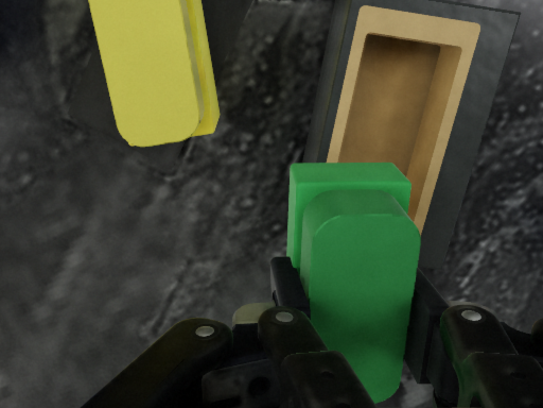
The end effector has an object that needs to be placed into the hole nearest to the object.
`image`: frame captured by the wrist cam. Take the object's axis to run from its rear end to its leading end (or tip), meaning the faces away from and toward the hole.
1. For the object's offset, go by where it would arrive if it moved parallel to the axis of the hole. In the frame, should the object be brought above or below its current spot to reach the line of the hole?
Above
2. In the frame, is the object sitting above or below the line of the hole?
Below
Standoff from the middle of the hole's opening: 27.4 mm
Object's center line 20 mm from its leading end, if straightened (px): (345, 282)
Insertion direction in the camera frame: [0.05, -0.33, 0.94]
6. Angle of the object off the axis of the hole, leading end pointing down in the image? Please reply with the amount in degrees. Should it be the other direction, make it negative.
-4
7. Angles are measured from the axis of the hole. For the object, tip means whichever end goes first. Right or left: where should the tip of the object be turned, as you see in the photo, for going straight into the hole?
right
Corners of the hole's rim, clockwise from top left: (366, 31), (463, 46), (412, 227), (325, 214)
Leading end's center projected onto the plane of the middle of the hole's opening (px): (324, 227)
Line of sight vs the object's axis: 29 degrees
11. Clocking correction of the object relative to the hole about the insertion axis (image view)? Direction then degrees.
CW 9 deg
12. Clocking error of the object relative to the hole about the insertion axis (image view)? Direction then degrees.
CCW 9 deg
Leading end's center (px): (334, 256)
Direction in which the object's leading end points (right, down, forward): [0.01, -0.40, 0.92]
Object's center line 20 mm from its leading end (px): (347, 287)
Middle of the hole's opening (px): (390, 135)
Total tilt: 5 degrees
